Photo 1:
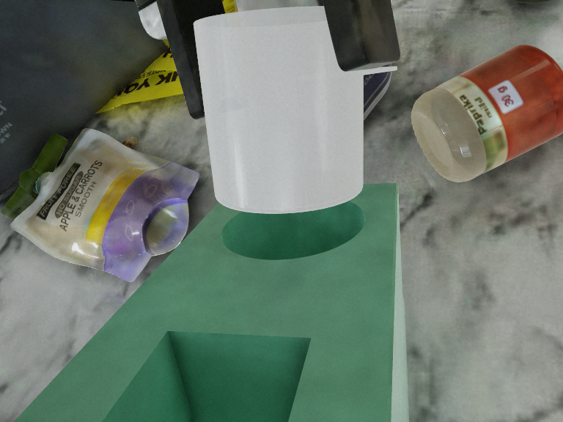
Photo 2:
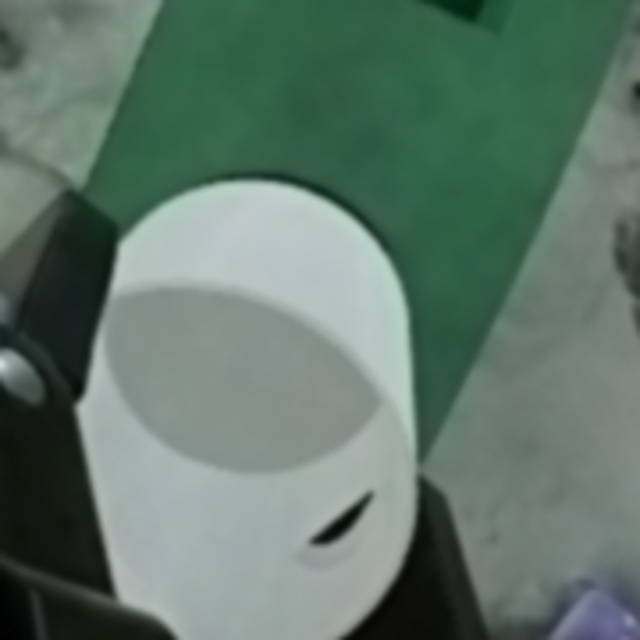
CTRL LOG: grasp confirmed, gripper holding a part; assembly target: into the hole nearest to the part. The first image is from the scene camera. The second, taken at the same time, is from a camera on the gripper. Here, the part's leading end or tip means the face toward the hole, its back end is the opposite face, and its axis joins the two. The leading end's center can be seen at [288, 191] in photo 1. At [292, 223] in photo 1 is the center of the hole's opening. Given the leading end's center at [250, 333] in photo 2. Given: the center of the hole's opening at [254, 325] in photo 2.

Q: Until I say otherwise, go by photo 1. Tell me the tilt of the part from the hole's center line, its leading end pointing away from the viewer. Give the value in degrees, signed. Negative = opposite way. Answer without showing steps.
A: -4.6

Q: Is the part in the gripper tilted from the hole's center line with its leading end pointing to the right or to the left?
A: left

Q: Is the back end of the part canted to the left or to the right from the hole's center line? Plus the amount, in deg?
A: right, 4.1°

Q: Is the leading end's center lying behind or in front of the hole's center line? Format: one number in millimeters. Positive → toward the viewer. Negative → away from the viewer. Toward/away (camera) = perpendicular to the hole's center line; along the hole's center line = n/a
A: 1.9
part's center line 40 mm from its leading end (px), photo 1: [280, 52]
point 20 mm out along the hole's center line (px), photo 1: [284, 163]
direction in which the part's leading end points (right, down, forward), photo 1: [0.07, 0.95, 0.31]
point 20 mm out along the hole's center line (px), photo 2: [248, 364]
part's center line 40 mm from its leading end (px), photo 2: [204, 457]
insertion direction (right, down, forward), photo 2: [0.11, -0.07, 0.99]
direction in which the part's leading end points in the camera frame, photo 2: [0.19, -0.14, 0.97]
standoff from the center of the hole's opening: 11.5 mm
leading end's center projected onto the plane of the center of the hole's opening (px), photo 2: [254, 312]
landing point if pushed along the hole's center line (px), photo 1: [293, 225]
